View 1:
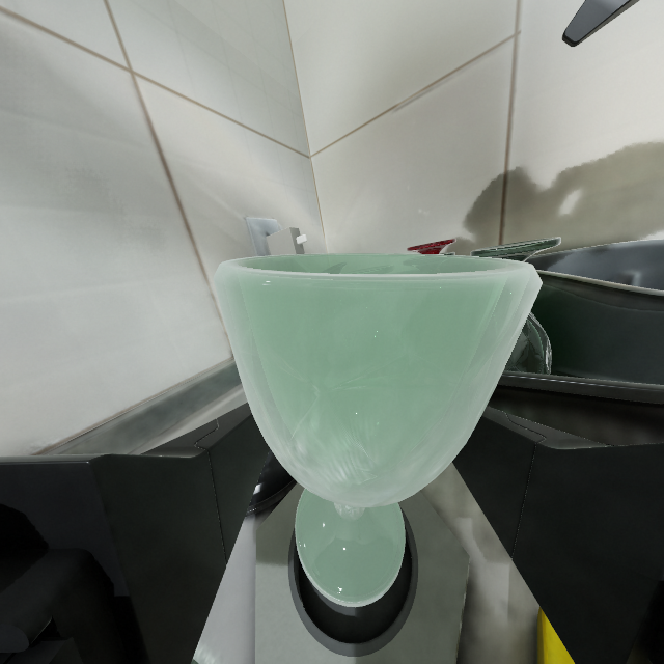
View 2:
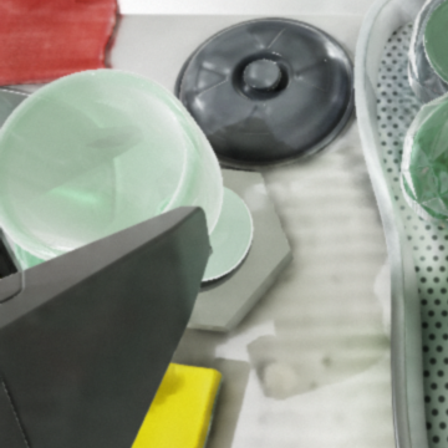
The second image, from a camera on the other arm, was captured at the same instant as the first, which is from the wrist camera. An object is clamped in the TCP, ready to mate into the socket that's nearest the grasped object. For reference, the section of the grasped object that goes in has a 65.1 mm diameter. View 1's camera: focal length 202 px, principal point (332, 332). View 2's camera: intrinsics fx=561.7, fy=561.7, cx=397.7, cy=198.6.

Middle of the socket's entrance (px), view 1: (350, 541)
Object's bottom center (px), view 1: (348, 520)
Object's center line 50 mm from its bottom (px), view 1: (351, 468)
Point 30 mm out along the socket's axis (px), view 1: (342, 507)
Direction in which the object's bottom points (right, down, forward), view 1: [0.01, 0.92, 0.40]
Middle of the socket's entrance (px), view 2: (196, 239)
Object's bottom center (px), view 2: (203, 231)
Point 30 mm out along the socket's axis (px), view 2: (181, 222)
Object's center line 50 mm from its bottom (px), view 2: (177, 215)
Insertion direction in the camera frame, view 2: [-0.02, 0.42, 0.91]
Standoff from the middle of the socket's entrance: 6.6 mm
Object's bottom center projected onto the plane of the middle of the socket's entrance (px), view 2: (206, 235)
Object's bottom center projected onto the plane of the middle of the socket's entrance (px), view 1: (350, 526)
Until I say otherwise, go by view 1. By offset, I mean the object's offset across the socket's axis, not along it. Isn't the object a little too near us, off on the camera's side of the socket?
No
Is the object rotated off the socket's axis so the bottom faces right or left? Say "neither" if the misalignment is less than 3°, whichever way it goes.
Left
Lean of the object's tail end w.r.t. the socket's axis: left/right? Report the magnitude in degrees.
Right, 9°
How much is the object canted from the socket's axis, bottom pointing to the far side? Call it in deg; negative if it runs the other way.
7
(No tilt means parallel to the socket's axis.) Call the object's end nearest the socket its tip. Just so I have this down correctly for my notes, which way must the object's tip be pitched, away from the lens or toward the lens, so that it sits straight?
Toward
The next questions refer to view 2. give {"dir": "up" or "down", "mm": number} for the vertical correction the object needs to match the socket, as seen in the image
{"dir": "down", "mm": 3.3}
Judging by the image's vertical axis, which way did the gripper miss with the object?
Up
